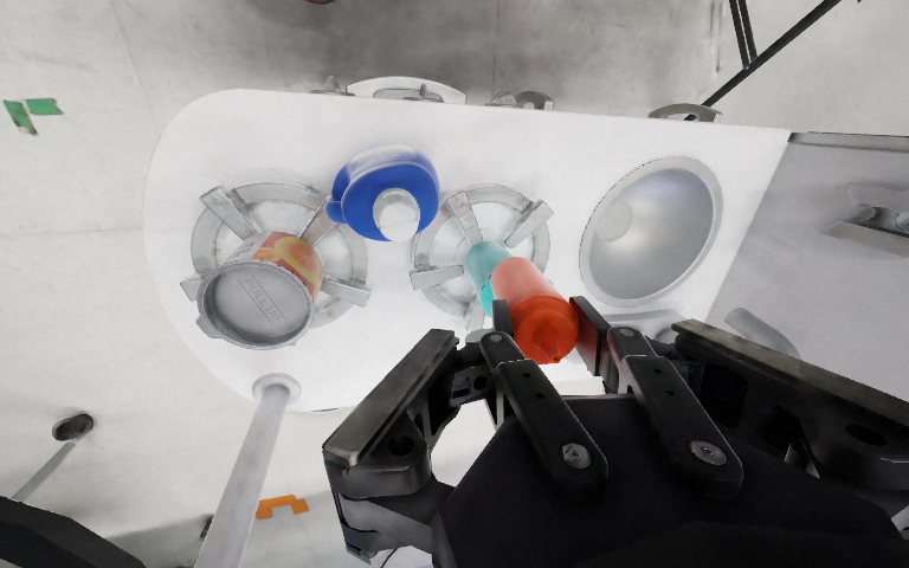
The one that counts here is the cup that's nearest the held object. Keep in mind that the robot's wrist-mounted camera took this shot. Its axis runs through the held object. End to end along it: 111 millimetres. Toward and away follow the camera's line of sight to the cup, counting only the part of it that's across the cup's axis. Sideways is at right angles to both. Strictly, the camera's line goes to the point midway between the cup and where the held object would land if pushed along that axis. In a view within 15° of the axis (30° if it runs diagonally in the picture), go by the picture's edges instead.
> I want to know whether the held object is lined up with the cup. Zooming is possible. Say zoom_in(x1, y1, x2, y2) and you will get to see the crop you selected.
zoom_in(440, 180, 690, 430)
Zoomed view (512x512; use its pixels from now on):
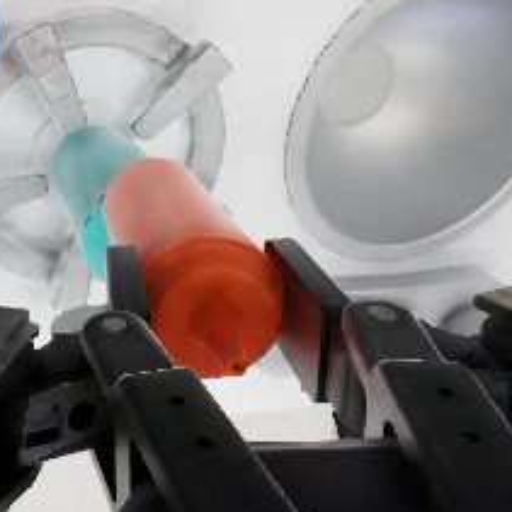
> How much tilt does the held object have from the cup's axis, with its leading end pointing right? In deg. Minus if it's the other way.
4
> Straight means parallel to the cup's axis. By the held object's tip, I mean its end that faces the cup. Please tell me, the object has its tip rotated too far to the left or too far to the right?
Too far to the right.
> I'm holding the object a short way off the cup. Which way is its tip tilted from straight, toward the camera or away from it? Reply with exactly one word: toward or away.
away
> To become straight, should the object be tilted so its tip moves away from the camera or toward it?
It should be tilted so its tip moves toward the camera.
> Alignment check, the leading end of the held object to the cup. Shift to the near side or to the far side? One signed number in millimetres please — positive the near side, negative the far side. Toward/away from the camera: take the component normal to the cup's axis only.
-13
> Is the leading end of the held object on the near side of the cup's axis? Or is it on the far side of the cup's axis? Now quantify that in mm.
Near side, 13 mm
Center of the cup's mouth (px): [144, 234]
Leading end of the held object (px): [153, 206]
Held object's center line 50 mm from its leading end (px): [180, 256]
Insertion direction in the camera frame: [-0.21, -0.45, 0.87]
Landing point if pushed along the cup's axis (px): [145, 197]
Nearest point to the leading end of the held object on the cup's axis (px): [152, 244]
